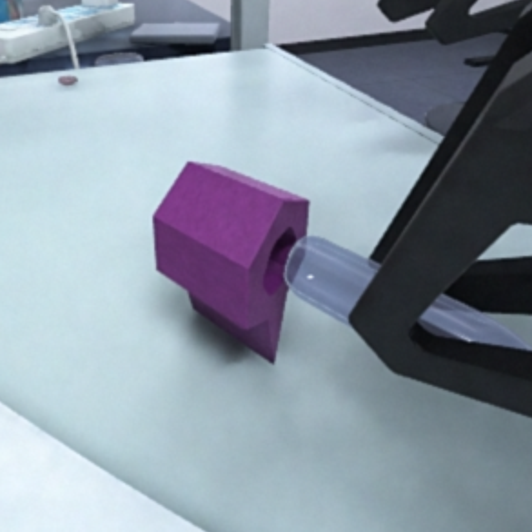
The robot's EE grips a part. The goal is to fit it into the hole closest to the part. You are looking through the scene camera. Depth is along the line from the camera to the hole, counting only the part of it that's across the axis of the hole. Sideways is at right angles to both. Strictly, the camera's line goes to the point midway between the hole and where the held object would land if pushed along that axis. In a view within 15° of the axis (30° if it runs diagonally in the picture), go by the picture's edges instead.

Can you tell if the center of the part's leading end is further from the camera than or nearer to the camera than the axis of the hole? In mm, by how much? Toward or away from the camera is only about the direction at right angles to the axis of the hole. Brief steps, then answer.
Leading end at [291, 258], hole at [280, 261]
Gap along the axis ≈ 1.2 mm
Pushed straight in, it lands at [288, 256]
Its miss has a component of 5.5 px further from the camera
Scale that way ≈ 1.11 px/mm
Offset = 5.5 / 1.11 = 5.0 mm
Answer: Further, 5.0 mm

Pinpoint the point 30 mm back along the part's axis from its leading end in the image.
[409, 318]

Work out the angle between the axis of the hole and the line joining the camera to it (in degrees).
73°

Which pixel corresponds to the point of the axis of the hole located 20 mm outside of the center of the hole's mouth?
[354, 298]

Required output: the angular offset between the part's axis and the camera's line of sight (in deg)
74°

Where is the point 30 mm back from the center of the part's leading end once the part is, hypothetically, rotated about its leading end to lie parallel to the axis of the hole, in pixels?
[409, 316]

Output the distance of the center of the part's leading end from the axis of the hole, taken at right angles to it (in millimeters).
5.4 mm
